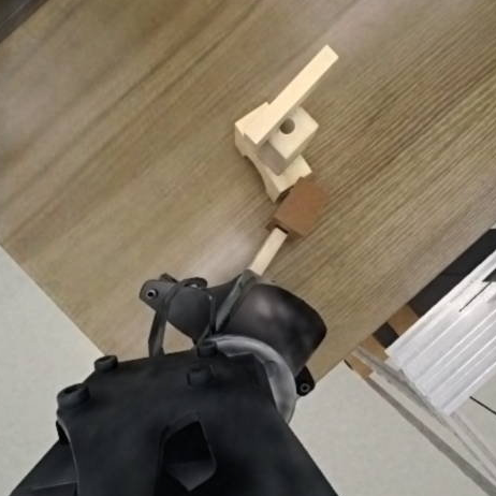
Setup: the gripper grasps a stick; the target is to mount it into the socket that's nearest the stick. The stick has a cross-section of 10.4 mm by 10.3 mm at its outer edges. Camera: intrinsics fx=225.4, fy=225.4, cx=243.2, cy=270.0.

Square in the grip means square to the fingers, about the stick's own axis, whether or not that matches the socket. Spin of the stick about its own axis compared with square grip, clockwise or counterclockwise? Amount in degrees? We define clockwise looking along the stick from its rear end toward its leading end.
Can't tell exactly from this view: probably between 27.0° clockwise and 11.0° counterclockwise. I'd look again from closer, or from another side.
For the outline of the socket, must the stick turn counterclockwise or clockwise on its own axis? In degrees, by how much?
Unclear from this view: probably between 18.0° clockwise and 20.0° counterclockwise. I'd look again from closer, or from another side.
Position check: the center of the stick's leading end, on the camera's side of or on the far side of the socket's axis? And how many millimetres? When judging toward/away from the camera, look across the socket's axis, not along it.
Unclear from this view: somewhere between 6.0 mm to the camera's side and 10.0 mm to the far side. I'd look again from closer, or from another side.
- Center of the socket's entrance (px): [281, 229]
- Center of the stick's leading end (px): [280, 232]
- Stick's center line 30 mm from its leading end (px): [259, 264]
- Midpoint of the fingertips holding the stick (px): [229, 307]
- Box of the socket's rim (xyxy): [274, 224, 289, 234]
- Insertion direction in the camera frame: [0.54, -0.84, -0.02]
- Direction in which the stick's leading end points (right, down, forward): [0.55, -0.84, 0.01]
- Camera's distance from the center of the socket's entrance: 17.6 cm
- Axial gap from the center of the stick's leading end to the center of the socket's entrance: 1.3 mm
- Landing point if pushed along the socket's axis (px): [281, 230]
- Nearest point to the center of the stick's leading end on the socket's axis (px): [280, 230]
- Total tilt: 1.7°
